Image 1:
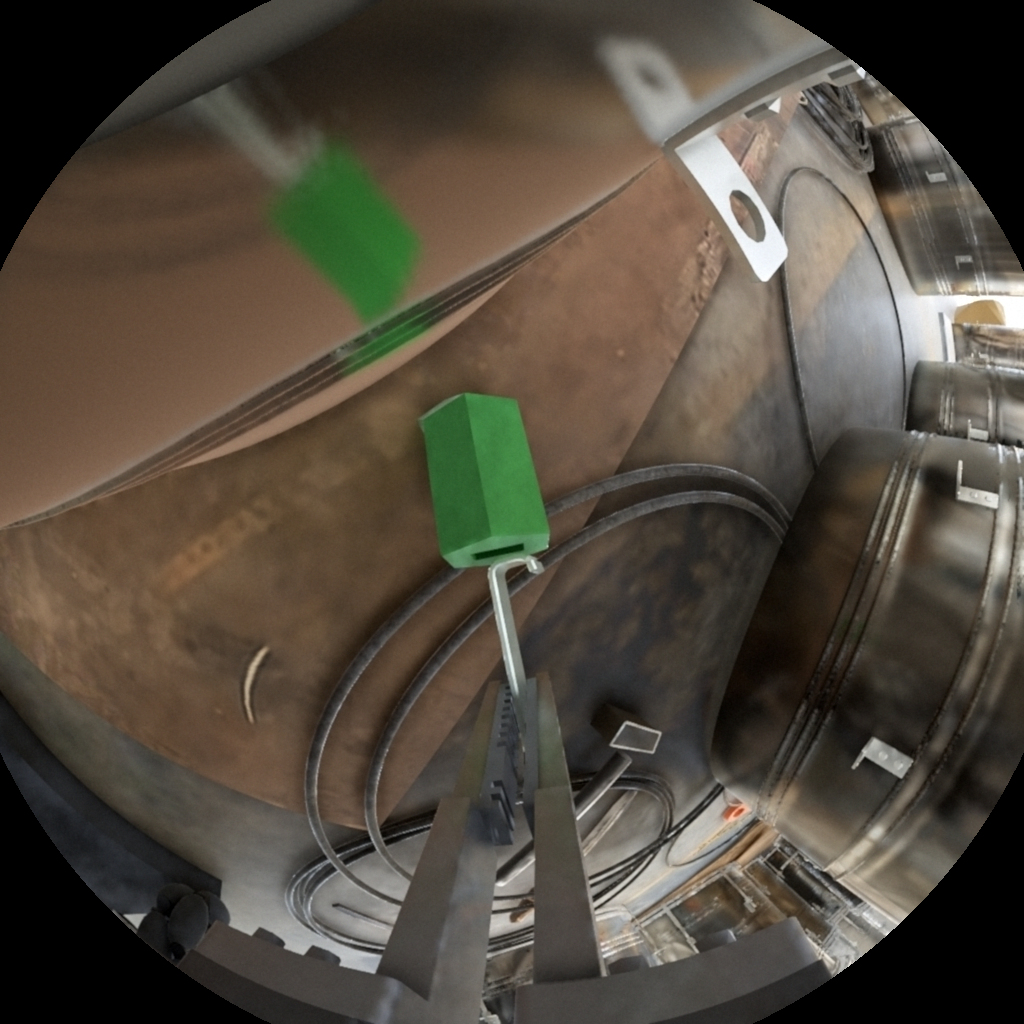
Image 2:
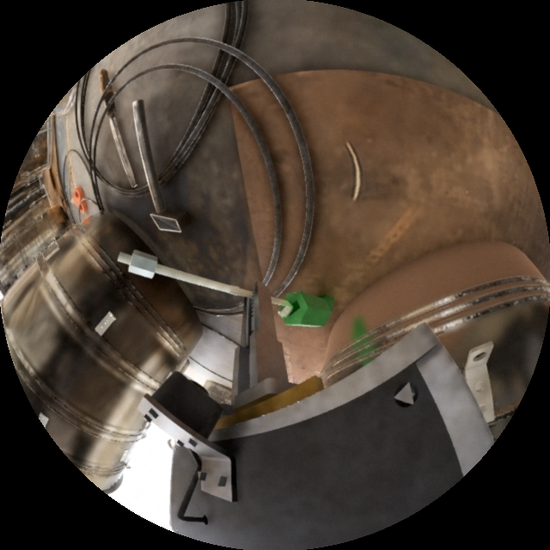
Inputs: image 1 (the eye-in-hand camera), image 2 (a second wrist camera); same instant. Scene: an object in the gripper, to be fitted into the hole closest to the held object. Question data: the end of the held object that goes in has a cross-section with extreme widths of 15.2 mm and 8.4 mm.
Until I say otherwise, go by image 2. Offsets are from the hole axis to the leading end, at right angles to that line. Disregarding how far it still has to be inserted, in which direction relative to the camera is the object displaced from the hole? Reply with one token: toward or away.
away
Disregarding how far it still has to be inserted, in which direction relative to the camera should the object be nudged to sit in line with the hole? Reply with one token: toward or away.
toward
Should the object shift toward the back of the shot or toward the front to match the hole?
Toward the front
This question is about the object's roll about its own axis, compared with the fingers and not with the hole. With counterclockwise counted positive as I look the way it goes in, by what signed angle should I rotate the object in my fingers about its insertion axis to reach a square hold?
-16°
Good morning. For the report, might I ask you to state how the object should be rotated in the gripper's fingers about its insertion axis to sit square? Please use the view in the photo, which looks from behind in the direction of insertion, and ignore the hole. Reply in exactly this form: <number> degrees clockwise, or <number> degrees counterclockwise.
16 degrees clockwise
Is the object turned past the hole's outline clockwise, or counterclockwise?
counterclockwise
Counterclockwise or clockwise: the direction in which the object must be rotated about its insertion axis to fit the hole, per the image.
clockwise
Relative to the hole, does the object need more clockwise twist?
Yes.
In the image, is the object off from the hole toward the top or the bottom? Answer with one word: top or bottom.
bottom
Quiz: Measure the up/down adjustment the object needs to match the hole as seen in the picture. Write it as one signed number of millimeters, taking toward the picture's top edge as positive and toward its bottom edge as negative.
+2.3 mm
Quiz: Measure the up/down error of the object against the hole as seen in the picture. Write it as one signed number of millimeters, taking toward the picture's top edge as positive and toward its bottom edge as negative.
-2.3 mm
